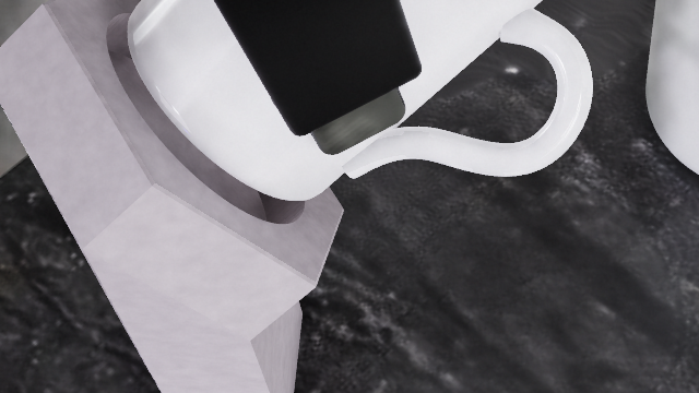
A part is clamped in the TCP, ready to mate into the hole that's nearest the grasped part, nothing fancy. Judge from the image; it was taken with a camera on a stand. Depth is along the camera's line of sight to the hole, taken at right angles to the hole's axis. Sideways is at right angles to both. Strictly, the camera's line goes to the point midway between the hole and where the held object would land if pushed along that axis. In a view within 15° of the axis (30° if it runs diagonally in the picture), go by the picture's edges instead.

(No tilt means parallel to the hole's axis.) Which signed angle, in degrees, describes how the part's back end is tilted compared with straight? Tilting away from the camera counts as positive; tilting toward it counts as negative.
-3°
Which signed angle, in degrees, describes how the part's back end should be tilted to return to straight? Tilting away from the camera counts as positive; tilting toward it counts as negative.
+3°
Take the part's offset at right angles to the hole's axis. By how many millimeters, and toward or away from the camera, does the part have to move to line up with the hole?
1.7 mm toward the camera.
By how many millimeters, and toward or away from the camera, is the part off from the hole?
1.7 mm away from the camera.
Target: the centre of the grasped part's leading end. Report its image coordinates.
(225, 105)
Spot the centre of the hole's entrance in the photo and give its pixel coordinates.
(210, 116)
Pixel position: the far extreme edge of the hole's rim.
(242, 87)
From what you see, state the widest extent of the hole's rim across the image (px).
272
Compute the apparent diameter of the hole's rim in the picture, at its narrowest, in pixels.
97
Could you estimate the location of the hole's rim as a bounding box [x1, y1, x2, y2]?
[106, 13, 304, 223]
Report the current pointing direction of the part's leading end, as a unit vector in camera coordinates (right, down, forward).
[-0.69, 0.63, 0.36]
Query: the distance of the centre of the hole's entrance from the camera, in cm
31.7 cm
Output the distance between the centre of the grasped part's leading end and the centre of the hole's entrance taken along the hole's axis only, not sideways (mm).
4.5
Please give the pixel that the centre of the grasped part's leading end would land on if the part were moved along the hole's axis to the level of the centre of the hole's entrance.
(213, 116)
